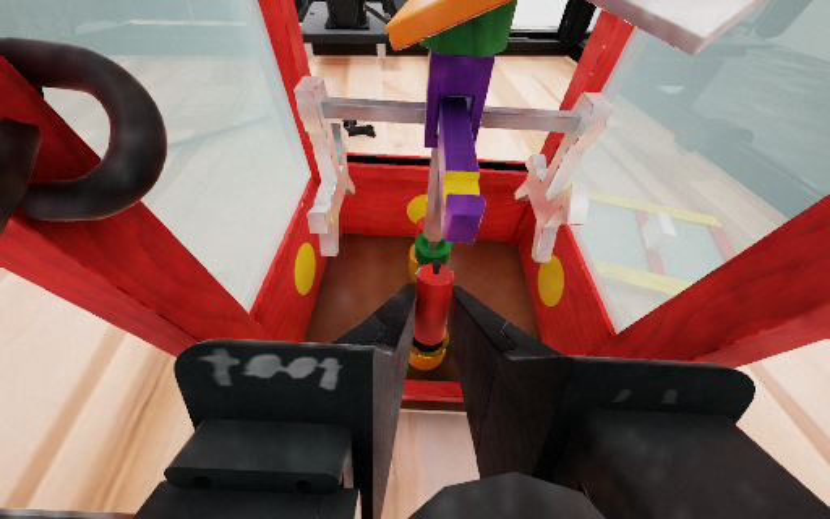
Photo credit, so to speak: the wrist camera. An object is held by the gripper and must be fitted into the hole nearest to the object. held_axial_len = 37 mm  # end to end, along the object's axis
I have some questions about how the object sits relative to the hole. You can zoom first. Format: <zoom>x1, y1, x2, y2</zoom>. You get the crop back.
<zoom>350, 240, 520, 410</zoom>
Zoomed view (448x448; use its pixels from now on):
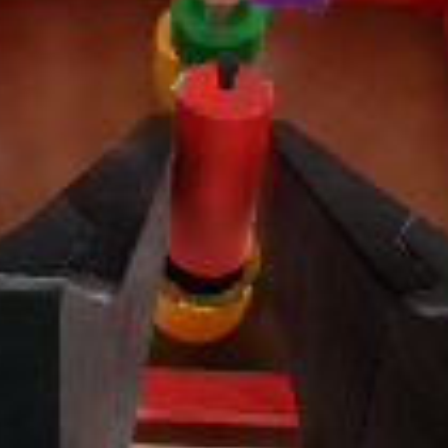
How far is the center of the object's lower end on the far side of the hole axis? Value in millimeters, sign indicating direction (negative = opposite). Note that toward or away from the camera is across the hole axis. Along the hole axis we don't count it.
-0.8
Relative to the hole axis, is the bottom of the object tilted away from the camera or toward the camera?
toward
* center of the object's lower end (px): [206, 245]
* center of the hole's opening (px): [202, 249]
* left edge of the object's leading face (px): [164, 238]
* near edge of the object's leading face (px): [200, 278]
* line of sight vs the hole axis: 23.1 degrees
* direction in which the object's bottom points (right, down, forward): [-0.06, 0.85, 0.53]
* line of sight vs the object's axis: 43.2 degrees
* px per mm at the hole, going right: 5.9
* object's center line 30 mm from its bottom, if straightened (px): [223, 153]
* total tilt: 19.9 degrees
